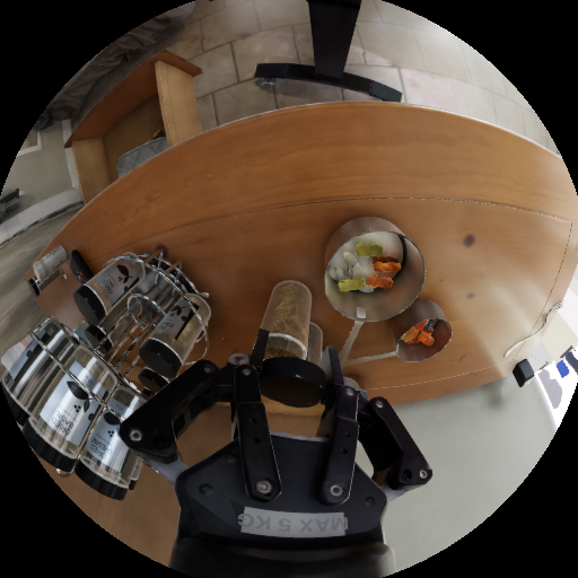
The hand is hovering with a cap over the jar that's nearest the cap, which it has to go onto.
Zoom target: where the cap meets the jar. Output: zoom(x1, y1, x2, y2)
zoom(220, 270, 360, 410)
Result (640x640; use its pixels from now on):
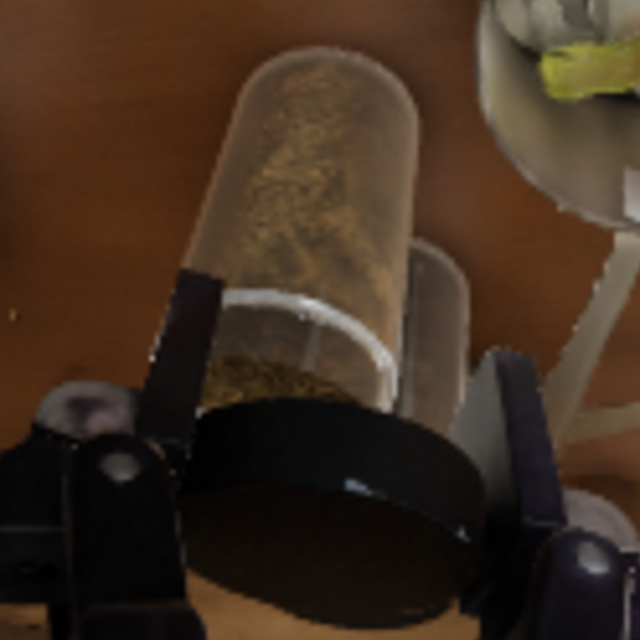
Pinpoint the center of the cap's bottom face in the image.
(326, 482)
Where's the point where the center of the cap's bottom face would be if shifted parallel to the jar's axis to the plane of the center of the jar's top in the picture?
(348, 335)
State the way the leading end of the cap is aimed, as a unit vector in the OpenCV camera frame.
[0.15, -0.61, 0.77]
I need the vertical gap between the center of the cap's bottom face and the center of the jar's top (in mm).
28.1 mm
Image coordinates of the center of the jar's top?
(272, 383)
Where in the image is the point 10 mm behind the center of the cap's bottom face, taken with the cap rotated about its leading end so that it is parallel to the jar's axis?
(317, 542)
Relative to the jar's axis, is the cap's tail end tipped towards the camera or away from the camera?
Away
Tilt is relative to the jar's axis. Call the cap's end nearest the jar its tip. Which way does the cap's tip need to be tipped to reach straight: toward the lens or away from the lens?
Away from the lens, by 4°.
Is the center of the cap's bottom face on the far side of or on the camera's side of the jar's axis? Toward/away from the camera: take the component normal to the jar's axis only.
Camera's side
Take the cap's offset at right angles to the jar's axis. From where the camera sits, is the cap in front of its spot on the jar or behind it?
in front
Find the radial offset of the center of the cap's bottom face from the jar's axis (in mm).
19.8 mm
